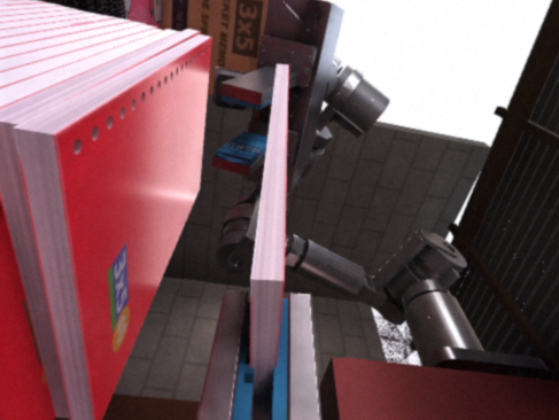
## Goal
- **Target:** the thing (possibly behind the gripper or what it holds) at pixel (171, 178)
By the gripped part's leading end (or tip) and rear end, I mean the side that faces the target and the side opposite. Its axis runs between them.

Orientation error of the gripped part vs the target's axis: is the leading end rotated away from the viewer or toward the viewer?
away
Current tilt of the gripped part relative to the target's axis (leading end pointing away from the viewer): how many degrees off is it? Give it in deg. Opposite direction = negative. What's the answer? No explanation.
4
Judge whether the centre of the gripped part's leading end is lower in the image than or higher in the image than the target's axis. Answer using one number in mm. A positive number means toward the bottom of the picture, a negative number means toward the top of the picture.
9.6
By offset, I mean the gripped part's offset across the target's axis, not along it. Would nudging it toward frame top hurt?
No
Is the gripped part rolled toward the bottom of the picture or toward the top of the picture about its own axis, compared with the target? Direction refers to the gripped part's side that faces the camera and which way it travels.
down
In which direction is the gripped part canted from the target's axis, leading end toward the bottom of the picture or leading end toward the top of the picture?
down
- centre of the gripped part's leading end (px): (265, 219)
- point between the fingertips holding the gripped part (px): (266, 321)
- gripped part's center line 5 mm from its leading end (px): (278, 220)
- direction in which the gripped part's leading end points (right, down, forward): [-1.00, -0.06, -0.05]
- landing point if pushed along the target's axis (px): (169, 204)
